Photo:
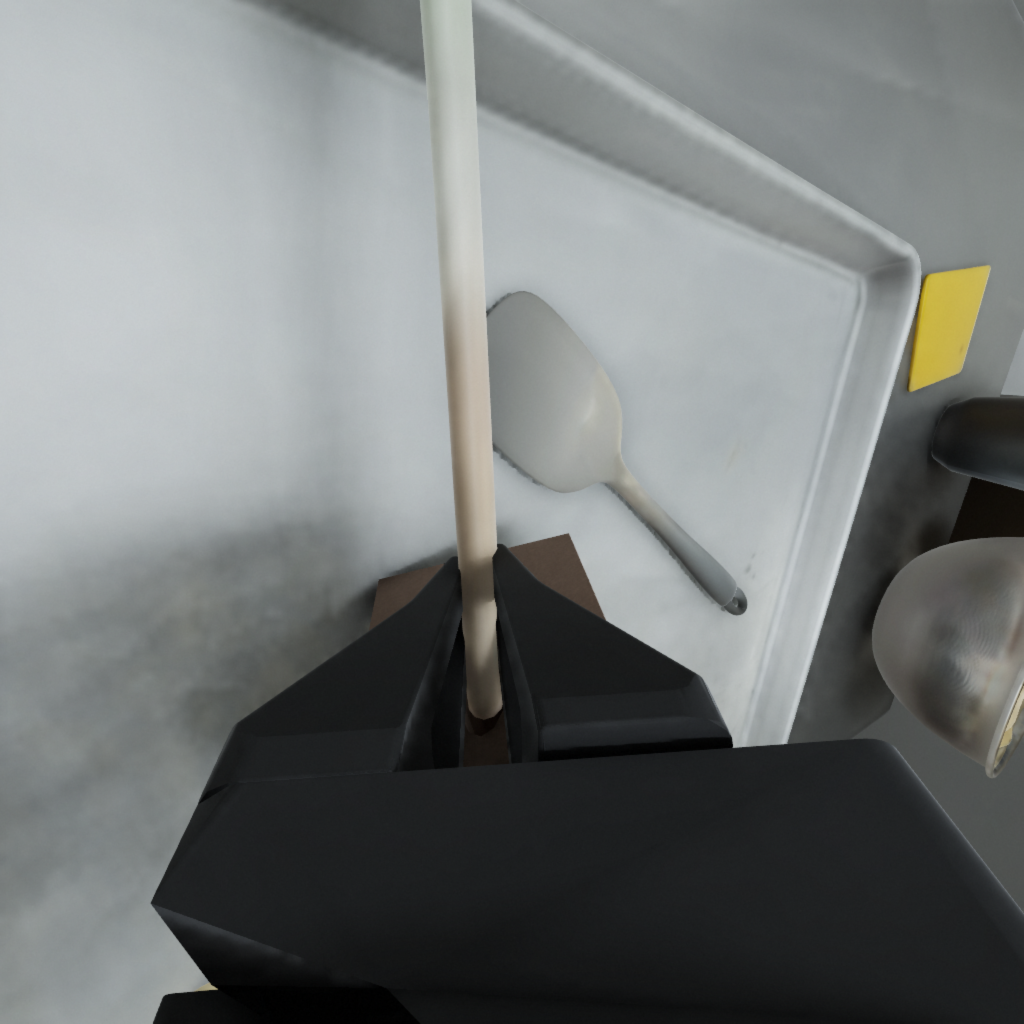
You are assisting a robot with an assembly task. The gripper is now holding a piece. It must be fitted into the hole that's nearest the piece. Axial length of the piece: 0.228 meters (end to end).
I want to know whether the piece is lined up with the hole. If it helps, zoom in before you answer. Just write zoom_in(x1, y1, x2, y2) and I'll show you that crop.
zoom_in(180, 330, 690, 840)
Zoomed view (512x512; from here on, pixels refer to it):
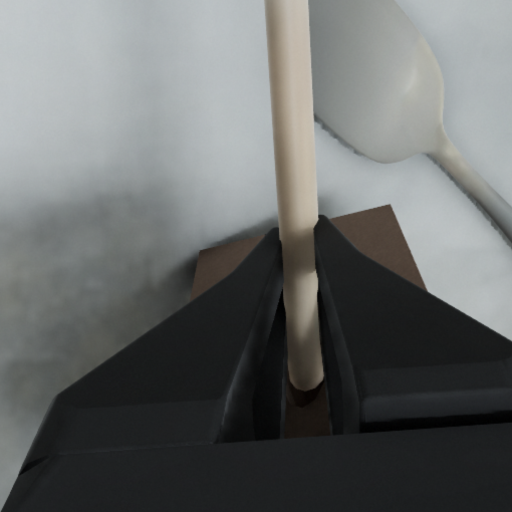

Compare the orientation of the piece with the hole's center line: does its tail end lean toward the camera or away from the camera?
Away

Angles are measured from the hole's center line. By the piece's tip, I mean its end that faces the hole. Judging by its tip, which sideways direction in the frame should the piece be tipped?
Right

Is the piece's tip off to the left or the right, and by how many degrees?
The left, 13.2°

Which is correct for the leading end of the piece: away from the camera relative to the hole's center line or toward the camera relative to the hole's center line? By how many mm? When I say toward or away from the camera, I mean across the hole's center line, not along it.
Toward, 5 mm

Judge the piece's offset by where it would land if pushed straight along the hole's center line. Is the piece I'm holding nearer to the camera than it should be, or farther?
It's nearer than it should be.

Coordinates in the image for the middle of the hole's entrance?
(305, 362)

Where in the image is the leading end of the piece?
(307, 374)

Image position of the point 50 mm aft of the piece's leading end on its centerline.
(296, 177)

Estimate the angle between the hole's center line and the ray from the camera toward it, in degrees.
44.9°

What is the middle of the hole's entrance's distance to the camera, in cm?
14.3 cm

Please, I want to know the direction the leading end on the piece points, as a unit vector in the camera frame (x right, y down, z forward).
[0.04, 0.97, 0.25]

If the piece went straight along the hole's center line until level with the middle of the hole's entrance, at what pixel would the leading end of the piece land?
(308, 377)

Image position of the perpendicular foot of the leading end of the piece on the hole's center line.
(304, 359)
